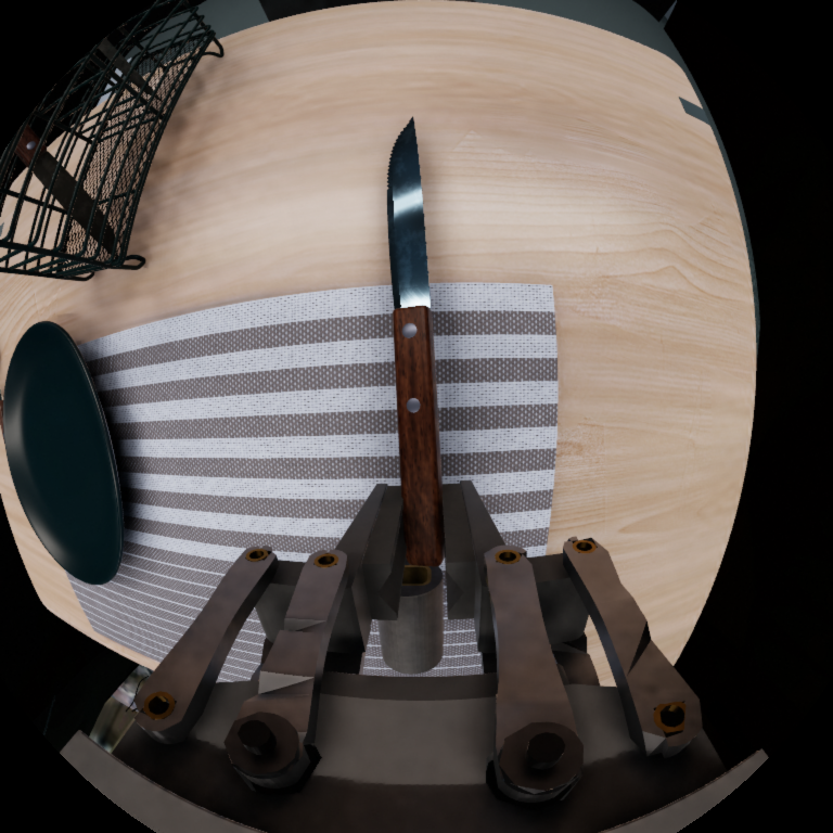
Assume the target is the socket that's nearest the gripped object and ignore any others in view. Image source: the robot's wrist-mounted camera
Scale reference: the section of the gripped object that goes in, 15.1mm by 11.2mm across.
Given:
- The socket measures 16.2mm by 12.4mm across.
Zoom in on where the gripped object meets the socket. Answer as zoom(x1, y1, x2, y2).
zoom(350, 410, 540, 600)
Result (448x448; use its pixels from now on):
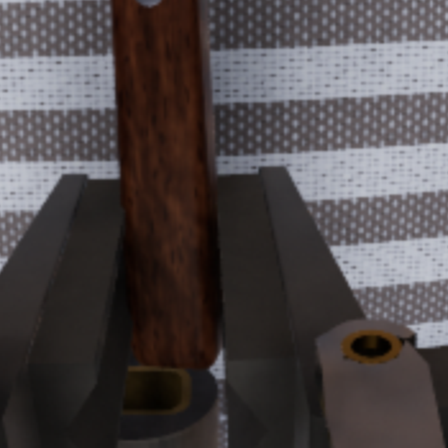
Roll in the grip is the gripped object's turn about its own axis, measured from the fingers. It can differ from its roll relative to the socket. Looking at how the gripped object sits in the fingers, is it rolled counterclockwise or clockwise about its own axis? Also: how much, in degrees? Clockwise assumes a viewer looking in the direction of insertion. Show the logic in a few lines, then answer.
Across its leading end, its midline runs from (140, 359) to (218, 364)
Square in the fingers, that would run from (138, 363) to (219, 360)
So it's rolled about 13° clockwise
Answer: clockwise, 13°
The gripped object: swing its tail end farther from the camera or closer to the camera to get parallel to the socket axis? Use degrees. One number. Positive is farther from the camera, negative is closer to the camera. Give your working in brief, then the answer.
If it were straight, the gripped object would be seen about 56° from end-on
It's seen about 64° from end-on
Its tail end leans 64 - 56 = 8° farther from the camera, so its leading end points closer to the camera
Answer: -8
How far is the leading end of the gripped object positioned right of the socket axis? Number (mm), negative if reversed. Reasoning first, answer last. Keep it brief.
Leading end at (178, 362), socket at (135, 389)
Gap along the axis ≈ 5.6 mm
Pushed straight in, it lands at (179, 388)
Its miss has a component of 44.5 px right
Scale that way ≈ 5.83 px/mm
Offset = 44.5 / 5.83 = 7.6 mm
Answer: 7.6
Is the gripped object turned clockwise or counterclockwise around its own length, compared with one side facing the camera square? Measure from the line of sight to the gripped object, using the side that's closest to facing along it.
clockwise
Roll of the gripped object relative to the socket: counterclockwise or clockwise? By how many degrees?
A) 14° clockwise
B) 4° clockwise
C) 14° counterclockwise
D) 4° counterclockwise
A
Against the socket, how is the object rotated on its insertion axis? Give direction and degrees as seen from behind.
Clockwise 14°
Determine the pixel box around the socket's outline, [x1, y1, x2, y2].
[83, 369, 182, 410]
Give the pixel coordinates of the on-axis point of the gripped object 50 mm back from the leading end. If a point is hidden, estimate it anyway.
(163, 69)
